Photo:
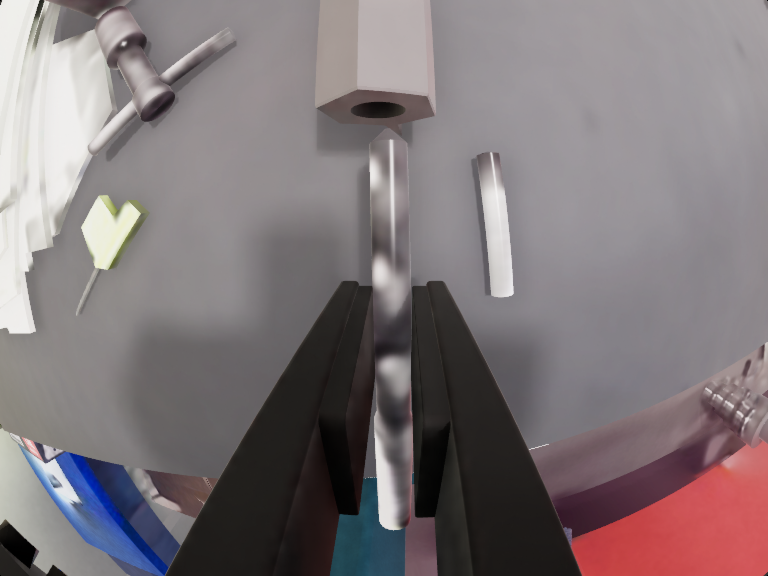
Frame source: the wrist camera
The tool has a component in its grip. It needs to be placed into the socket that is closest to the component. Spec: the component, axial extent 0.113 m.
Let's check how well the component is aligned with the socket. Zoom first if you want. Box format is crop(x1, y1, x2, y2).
crop(270, 80, 500, 310)
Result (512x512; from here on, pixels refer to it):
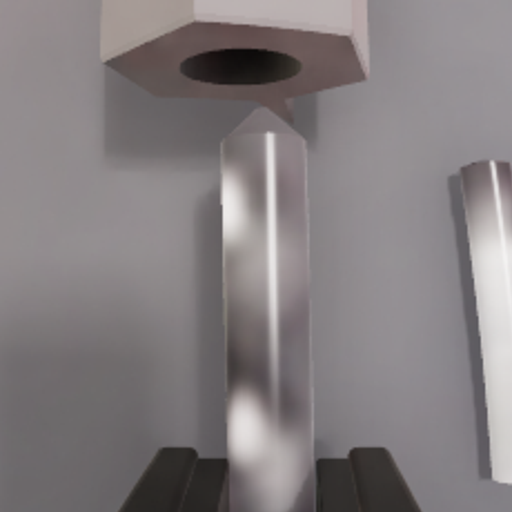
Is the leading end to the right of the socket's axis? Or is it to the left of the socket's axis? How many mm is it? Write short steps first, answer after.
Leading end at (262, 108), socket at (240, 68)
Gap along the axis ≈ 3.7 mm
Pushed straight in, it lands at (262, 72)
Its miss has a component of 21.5 px right
Scale that way ≈ 10.59 px/mm
Offset = 21.5 / 10.59 = 2.0 mm
Answer: 2.0 mm right
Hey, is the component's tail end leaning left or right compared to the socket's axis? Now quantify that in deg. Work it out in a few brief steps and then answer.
Leading end at (262, 108)
30 mm back along its center line: (269, 418)
If it were straight, that would be at (264, 418)
The difference has a component of 5.2 px right
At about 10.41 px/mm, that's 5.2 / 10.41 = 0.5 mm
Its tail end leans asin(0.5 / 30) = 1° that way, so its leading end points left
Answer: 1 degree right
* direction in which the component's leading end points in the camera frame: [-0.02, -0.98, -0.21]
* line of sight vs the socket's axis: 71 degrees
